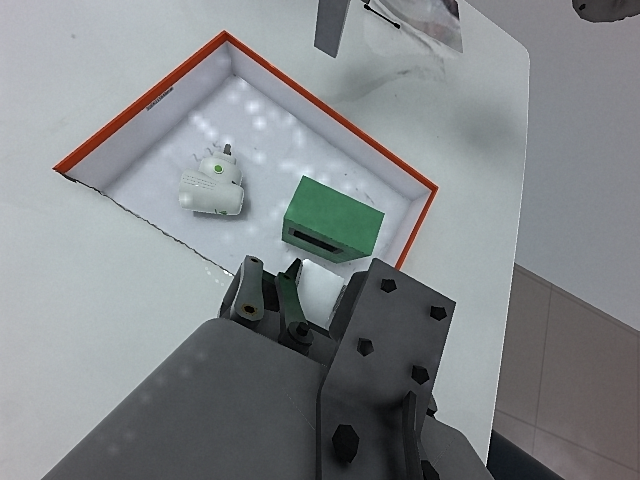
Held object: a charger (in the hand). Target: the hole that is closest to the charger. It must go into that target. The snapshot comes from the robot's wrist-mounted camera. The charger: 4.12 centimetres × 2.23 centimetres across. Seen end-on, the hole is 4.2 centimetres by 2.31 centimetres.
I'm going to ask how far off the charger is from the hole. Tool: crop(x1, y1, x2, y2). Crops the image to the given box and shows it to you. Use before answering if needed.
crop(270, 220, 390, 340)
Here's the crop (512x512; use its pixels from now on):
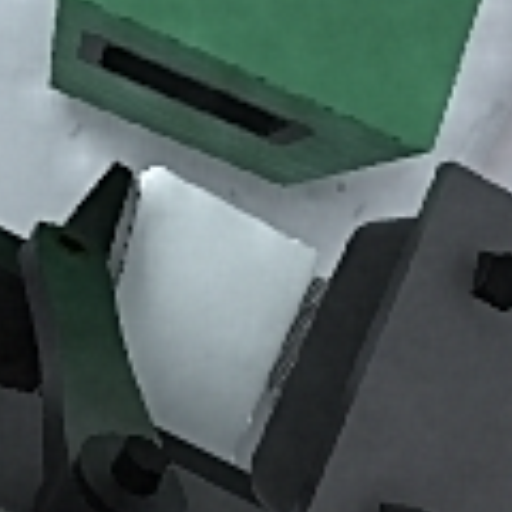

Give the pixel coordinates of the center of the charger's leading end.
(229, 212)

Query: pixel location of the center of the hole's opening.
(191, 93)

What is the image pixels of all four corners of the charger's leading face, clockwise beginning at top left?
(139, 172), (156, 162), (327, 255), (293, 255)

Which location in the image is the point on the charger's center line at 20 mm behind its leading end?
(188, 295)

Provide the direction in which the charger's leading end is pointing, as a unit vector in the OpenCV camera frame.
[0.44, -0.85, 0.29]

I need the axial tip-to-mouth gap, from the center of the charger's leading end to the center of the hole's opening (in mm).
20

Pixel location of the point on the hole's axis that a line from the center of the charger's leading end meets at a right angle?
(156, 177)

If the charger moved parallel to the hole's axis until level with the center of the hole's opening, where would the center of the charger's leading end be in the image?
(260, 130)

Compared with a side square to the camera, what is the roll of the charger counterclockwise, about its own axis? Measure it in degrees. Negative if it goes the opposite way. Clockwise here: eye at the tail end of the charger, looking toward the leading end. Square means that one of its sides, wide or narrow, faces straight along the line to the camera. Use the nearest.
-12

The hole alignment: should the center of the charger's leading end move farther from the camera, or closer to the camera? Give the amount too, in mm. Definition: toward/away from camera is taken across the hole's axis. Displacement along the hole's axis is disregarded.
Unclear from this view: somewhere between 23 mm closer and 6 mm closer. I'd look again from closer, or from another side.

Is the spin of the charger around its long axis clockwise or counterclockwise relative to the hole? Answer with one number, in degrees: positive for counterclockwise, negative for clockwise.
-1

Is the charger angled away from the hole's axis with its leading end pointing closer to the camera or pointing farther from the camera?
farther

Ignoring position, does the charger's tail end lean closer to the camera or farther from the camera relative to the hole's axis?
closer
